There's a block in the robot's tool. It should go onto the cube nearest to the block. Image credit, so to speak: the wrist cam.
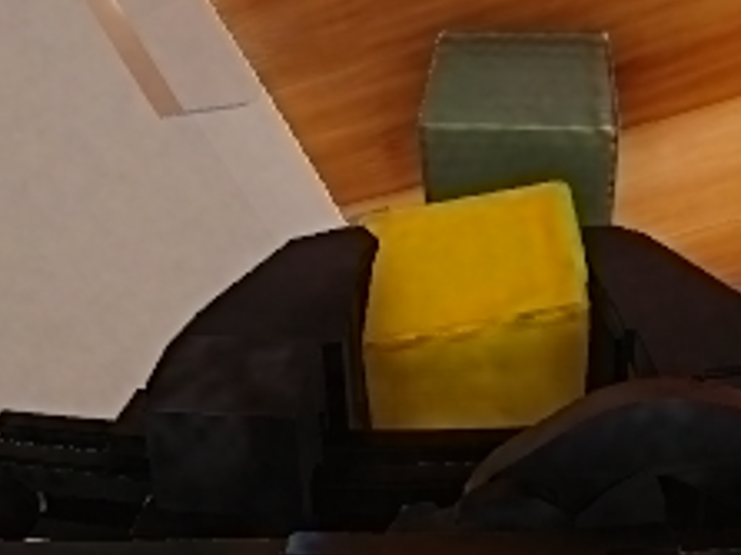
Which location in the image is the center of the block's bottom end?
x=480, y=278
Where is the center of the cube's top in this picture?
x=518, y=204
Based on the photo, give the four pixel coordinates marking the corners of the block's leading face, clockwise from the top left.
x=357, y=212, x=566, y=174, x=591, y=336, x=404, y=367
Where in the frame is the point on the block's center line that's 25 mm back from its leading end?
x=486, y=399
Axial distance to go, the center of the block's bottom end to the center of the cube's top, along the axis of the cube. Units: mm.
16.0 mm
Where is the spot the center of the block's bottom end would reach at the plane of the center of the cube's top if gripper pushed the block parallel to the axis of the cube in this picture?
x=488, y=206
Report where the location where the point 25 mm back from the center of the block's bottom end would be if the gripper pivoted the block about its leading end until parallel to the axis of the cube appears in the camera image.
x=464, y=419
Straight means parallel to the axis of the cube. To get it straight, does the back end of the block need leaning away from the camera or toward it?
Away from the camera
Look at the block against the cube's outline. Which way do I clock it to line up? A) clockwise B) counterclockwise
A
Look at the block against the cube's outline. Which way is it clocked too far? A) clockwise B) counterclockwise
B
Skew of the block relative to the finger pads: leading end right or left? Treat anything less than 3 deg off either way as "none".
none
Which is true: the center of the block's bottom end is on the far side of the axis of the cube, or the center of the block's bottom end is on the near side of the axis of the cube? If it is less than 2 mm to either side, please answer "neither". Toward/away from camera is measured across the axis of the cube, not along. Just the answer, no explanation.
neither
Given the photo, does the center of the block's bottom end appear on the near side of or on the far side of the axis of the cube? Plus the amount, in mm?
far side, 0.9 mm
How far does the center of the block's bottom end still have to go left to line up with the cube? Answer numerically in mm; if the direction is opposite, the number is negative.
-4.7
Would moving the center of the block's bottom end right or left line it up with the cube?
right
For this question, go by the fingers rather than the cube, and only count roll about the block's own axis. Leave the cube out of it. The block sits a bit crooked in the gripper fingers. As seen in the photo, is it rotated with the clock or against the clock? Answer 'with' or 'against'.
against
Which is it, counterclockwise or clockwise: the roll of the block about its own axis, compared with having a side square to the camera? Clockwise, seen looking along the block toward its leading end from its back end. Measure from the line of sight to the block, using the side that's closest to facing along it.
counterclockwise
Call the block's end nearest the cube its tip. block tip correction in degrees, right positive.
5
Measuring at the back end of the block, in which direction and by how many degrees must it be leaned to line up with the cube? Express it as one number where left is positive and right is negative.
+5°
